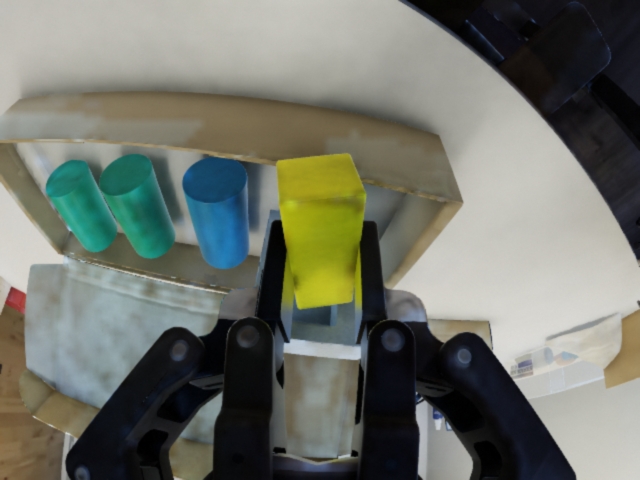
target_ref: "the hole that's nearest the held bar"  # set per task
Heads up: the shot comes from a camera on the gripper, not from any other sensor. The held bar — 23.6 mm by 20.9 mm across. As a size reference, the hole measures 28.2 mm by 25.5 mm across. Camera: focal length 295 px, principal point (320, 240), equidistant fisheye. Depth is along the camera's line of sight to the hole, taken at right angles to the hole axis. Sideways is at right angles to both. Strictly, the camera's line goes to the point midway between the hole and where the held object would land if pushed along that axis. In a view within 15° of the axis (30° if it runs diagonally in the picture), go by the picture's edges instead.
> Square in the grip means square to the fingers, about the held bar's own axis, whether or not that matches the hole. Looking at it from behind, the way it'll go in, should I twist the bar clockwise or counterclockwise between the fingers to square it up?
clockwise
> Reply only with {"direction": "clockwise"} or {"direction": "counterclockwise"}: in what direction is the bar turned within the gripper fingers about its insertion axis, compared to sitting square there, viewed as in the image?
{"direction": "counterclockwise"}
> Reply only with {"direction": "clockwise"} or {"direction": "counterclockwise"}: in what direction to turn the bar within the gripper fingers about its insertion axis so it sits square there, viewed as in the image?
{"direction": "clockwise"}
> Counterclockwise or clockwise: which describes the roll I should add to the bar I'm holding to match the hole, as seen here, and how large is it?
Clockwise, 12.1°.
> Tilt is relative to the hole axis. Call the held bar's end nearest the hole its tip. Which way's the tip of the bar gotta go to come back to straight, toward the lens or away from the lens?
Away
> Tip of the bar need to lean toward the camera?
No
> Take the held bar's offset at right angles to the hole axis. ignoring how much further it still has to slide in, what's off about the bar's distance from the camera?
it's too far
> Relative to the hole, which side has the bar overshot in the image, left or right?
Right
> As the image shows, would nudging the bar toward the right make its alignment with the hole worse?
Yes
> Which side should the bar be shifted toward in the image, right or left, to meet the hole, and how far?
Left, 3 mm
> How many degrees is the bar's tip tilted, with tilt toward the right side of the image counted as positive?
13.1°
